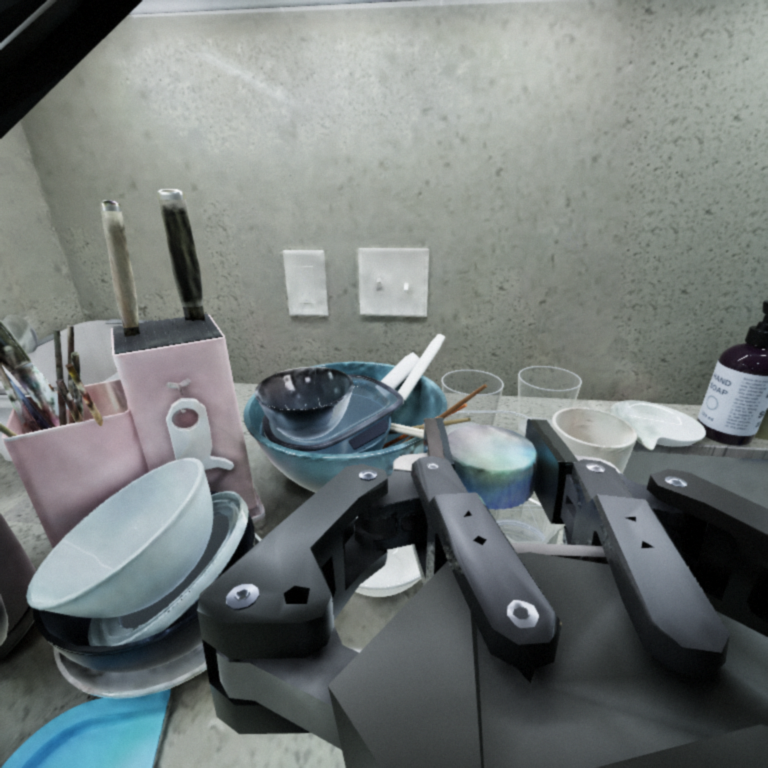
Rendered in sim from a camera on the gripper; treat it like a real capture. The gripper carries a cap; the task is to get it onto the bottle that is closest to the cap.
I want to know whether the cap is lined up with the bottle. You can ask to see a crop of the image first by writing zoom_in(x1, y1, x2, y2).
zoom_in(390, 400, 650, 660)
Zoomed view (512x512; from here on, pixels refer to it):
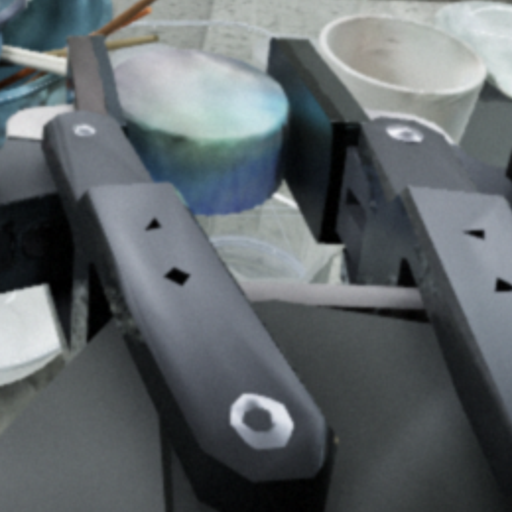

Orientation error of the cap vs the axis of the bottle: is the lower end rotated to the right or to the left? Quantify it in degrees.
Right, 0.6°

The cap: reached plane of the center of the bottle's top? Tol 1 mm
No

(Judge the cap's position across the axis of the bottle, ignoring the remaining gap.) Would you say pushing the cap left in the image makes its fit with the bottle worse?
Yes

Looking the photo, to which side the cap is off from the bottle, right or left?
Left
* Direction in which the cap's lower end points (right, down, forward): [0.00, 0.92, 0.38]
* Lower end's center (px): [189, 159]
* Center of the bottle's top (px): [257, 232]
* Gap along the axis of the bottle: 17 mm

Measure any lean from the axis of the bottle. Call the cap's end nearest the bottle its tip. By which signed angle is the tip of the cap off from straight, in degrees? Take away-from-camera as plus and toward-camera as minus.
-3.1°

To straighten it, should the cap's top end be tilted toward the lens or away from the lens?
Toward the lens, 3.1 degrees.
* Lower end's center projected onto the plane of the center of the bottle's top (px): [181, 228]
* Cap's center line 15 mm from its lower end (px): [197, 90]
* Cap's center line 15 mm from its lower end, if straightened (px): [197, 92]
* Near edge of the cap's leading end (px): [177, 214]
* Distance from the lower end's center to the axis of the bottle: 15 mm
